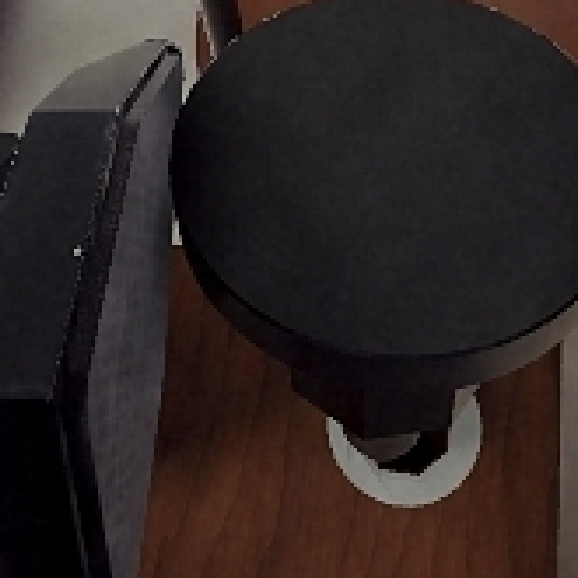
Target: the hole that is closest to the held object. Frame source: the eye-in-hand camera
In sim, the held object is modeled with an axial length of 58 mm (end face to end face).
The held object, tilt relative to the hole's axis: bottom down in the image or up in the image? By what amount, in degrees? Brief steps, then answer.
Bottom at (380, 432)
50 mm back along its center line: (392, 199)
If it were straight, that would be at (379, 314)
The difference has a component of 120.2 px up in the image
At about 10.81 px/mm, that's 120.2 / 10.81 = 11.1 mm
Its tail end leans asin(11.1 / 50) = 13° that way, so its bottom points down in the image
So: Down, 13°
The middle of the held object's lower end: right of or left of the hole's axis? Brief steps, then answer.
Bottom at (380, 432), hole at (404, 423)
Gap along the axis ≈ 6.9 mm
Pushed straight in, it lands at (380, 443)
Its miss has a component of 24.6 px left
Scale that way ≈ 7.71 px/mm
Offset = 24.6 / 7.71 = 3.2 mm
So: Left
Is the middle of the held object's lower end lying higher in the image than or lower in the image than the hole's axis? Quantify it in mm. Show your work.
Bottom at (380, 432), hole at (404, 423)
Gap along the axis ≈ 6.9 mm
Pushed straight in, it lands at (380, 443)
Its miss has a component of 20.1 px down in the image
Scale that way ≈ 8.11 px/mm
Offset = 20.1 / 8.11 = 2.5 mm
So: Lower, 2.5 mm
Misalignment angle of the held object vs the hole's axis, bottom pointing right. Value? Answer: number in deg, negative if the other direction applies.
-2
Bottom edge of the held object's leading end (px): (382, 466)
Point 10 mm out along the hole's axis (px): (405, 405)
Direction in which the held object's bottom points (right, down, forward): [0.05, 0.71, 0.70]
